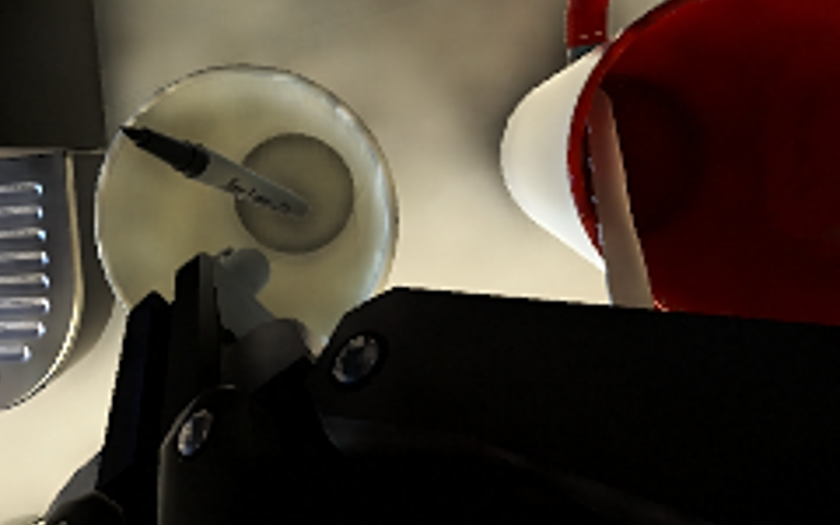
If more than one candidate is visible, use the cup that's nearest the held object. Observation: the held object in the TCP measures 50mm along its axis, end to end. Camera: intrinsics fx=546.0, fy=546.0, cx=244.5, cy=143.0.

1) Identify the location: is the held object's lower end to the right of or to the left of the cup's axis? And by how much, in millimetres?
Right, 6.7 mm

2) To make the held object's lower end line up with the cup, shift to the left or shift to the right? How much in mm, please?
Left, 6.7 mm

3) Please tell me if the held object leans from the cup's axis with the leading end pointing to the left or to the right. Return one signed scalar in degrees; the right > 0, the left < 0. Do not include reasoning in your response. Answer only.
-1

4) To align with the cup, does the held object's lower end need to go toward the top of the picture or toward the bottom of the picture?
Up
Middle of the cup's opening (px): (236,218)
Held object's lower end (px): (247,271)
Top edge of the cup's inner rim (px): (236,71)
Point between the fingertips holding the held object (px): (210,314)
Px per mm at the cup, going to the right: 3.4
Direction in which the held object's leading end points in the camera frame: [0.20, 0.06, 0.98]
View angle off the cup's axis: 16 degrees

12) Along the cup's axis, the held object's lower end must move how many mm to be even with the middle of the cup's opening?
Can't tell exactly from this far: about 5 to 21 mm. A closer look would settle it.
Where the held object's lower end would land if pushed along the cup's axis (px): (259,259)
